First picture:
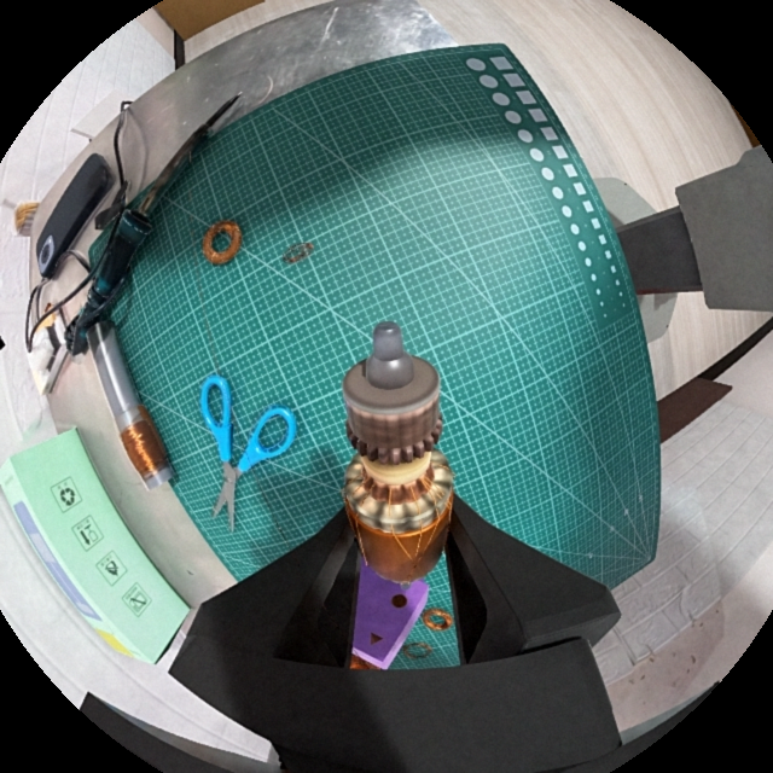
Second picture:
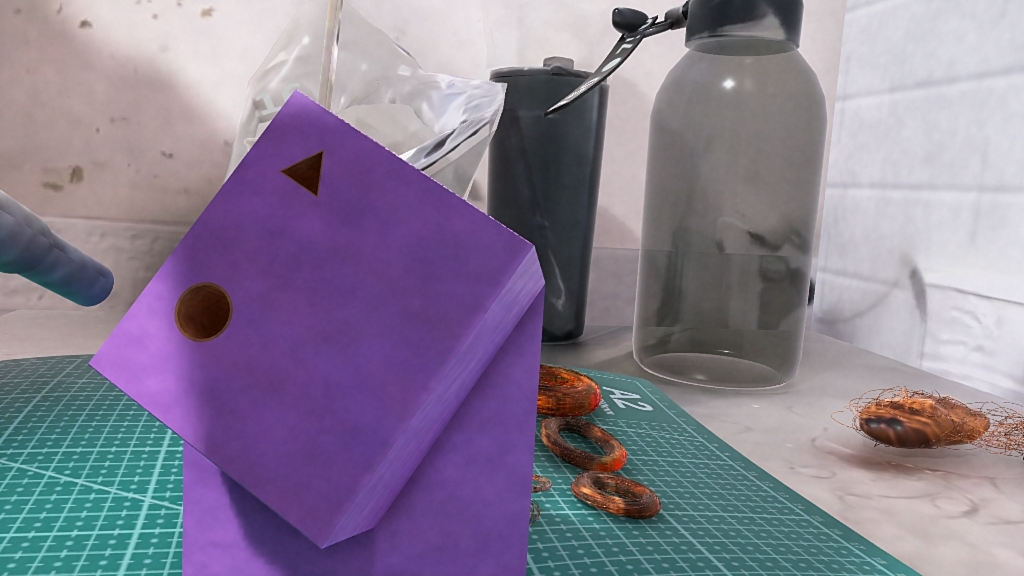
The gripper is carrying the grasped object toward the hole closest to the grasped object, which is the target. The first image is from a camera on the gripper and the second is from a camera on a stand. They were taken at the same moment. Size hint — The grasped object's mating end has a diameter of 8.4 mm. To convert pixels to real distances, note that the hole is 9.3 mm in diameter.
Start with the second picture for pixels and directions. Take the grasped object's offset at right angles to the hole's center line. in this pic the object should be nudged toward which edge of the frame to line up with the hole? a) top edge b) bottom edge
a

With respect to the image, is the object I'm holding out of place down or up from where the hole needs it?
down

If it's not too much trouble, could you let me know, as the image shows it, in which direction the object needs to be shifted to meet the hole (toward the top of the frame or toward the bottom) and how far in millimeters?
Toward the top of the frame, 1 mm

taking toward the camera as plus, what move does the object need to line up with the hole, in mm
+4 mm

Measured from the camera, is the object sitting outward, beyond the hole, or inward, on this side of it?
Outward

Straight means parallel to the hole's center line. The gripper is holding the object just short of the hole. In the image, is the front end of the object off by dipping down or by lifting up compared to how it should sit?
down

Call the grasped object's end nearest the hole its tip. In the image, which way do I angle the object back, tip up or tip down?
Tip up

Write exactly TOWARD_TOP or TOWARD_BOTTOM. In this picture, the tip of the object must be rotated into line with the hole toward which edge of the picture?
TOWARD_TOP
